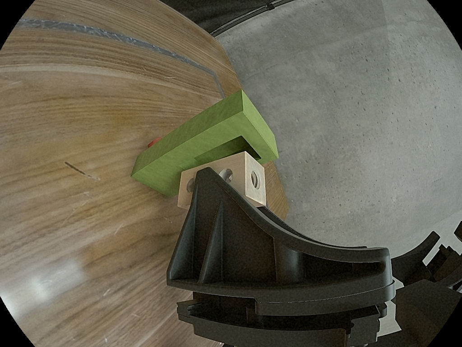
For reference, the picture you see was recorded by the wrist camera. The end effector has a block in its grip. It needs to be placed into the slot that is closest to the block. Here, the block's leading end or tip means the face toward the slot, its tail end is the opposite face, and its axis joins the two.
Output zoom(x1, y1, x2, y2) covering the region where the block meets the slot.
zoom(150, 90, 300, 240)
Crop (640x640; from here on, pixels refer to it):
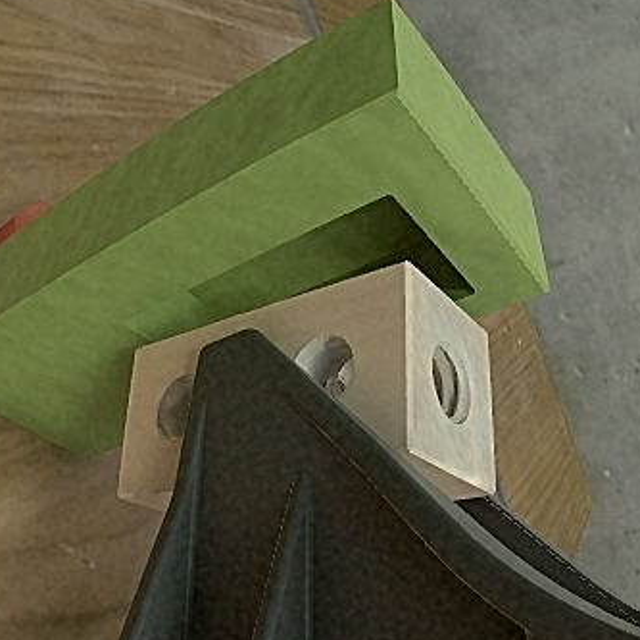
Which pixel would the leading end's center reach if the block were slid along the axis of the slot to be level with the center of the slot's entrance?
(304, 307)
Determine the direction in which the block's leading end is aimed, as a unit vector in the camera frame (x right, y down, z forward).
[0.02, -0.91, 0.41]
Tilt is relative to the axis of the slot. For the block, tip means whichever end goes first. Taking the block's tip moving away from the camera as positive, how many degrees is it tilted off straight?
-9°
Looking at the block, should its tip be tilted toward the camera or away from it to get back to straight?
away
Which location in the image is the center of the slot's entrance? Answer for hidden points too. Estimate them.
(292, 307)
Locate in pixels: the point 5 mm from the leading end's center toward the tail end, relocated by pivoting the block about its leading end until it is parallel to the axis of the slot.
(302, 362)
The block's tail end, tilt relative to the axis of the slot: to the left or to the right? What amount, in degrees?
0°
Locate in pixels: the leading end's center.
(303, 339)
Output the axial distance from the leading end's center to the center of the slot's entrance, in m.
0.0073 m
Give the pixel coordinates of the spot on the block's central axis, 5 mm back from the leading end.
(302, 364)
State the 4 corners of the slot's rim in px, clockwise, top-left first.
(122, 322), (390, 193), (477, 292), (223, 388)
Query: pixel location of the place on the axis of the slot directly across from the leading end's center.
(290, 339)
